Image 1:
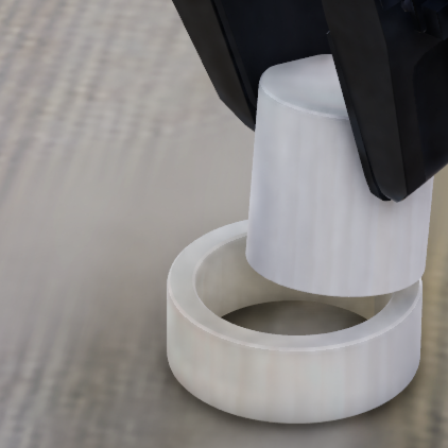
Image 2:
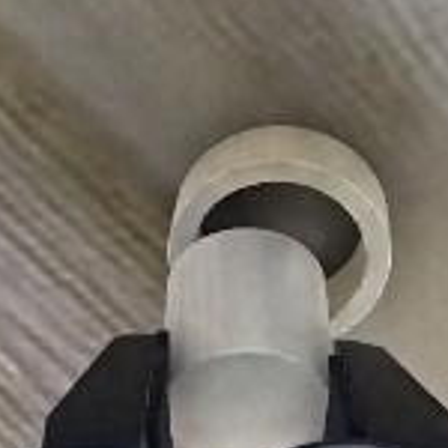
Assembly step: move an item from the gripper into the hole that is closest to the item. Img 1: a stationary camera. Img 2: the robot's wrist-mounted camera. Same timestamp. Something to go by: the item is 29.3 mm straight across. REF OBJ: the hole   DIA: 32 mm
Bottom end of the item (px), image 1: (335, 261)
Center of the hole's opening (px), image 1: (294, 279)
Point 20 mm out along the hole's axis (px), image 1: (296, 174)
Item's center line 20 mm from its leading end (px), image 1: (345, 147)
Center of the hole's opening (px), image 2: (278, 260)
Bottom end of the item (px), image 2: (246, 288)
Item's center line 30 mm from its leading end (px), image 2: (248, 409)
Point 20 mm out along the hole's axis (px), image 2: (274, 321)
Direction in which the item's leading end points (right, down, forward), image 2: [0.02, -0.67, 0.74]
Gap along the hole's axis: 4.5 mm
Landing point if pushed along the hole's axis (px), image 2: (247, 275)
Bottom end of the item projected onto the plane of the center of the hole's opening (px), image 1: (334, 285)

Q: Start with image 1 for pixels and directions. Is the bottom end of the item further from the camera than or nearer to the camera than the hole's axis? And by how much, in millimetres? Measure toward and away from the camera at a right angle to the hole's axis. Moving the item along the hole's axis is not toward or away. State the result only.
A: Nearer, 1.6 mm

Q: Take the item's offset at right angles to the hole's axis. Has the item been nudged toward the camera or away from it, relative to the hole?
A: Toward it

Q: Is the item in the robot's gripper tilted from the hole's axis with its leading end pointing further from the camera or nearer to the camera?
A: Nearer

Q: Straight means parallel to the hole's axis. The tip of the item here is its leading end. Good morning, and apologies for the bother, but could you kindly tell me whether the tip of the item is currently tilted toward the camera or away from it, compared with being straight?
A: Toward

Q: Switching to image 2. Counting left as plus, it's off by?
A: 5.5 mm

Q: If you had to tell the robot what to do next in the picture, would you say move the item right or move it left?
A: I'd say move it right.

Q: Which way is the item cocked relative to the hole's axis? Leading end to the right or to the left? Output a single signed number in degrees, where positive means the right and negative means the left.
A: -5

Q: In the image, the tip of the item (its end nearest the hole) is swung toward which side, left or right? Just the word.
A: left
